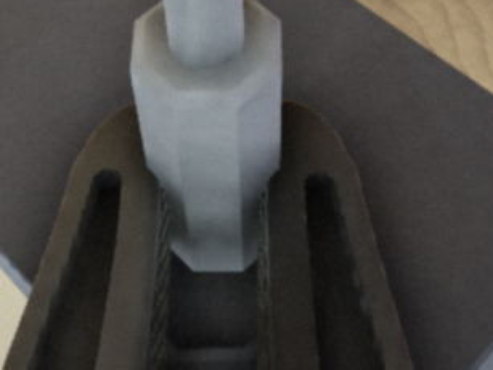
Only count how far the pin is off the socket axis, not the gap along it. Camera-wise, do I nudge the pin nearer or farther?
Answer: nearer
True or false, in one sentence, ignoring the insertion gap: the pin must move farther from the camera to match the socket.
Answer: False, it must not move farther from the camera.
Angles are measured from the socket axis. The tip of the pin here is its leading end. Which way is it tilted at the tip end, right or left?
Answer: left
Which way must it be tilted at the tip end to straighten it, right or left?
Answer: right
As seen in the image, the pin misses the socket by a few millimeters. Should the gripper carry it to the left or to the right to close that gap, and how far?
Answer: To the left, 2.4 mm
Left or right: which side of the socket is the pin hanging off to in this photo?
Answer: right
